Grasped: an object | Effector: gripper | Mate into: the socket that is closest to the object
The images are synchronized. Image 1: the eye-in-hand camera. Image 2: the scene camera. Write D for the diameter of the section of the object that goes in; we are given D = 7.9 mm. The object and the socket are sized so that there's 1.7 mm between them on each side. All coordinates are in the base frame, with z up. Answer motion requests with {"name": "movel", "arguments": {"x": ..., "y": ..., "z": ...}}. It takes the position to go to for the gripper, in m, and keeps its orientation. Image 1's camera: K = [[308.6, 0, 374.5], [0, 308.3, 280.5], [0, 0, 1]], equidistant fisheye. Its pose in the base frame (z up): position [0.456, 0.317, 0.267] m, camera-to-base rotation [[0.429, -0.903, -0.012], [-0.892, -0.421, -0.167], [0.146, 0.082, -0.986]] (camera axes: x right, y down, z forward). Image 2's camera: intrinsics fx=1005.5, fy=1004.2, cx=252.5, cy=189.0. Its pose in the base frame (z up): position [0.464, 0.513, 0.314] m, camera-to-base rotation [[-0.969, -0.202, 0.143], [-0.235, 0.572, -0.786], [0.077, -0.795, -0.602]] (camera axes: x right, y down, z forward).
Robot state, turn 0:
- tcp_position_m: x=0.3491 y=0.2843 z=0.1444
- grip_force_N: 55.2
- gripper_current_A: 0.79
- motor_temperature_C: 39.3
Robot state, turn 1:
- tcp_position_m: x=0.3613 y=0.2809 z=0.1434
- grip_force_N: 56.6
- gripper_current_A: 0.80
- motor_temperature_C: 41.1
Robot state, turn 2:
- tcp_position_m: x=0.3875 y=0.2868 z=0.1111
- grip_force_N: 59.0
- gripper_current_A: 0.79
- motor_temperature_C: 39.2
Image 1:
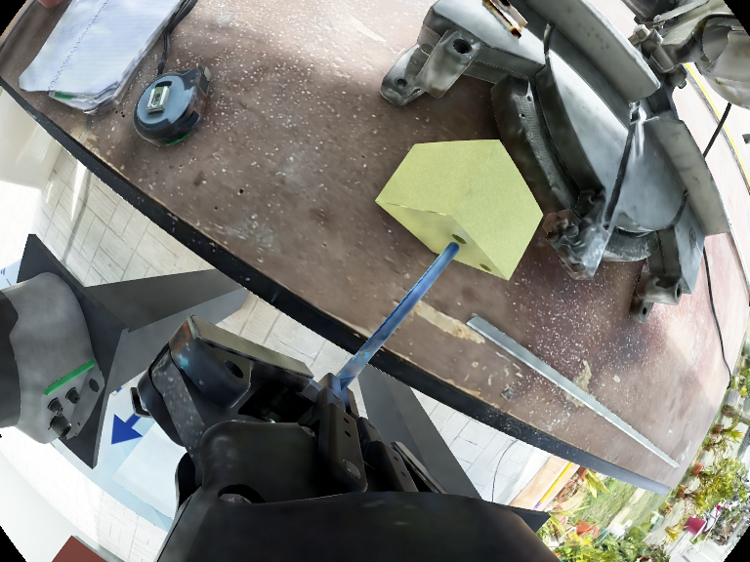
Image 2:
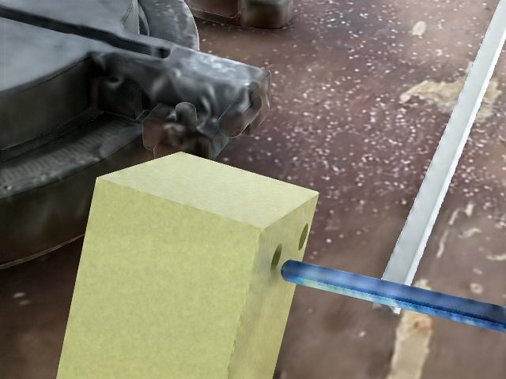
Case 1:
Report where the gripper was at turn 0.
x=0.3491 y=0.2843 z=0.1444
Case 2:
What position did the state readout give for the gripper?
x=0.3875 y=0.2868 z=0.1111
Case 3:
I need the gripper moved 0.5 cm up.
{"name": "movel", "arguments": {"x": 0.3875, "y": 0.2868, "z": 0.1161}}
